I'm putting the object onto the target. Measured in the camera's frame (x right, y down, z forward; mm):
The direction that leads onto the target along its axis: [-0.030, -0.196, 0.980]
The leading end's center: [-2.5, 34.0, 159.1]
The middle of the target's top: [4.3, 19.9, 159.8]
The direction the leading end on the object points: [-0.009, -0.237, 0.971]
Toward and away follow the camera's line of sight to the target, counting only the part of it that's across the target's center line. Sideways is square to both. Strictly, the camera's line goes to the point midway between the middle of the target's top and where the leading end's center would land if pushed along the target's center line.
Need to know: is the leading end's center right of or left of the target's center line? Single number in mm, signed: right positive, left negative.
-8

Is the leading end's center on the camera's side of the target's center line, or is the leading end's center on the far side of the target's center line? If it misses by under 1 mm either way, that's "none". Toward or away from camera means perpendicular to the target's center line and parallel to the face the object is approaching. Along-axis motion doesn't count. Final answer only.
Far side

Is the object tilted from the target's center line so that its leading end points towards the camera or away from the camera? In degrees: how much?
Towards, 2°

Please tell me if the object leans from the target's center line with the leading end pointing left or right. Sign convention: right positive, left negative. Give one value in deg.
1
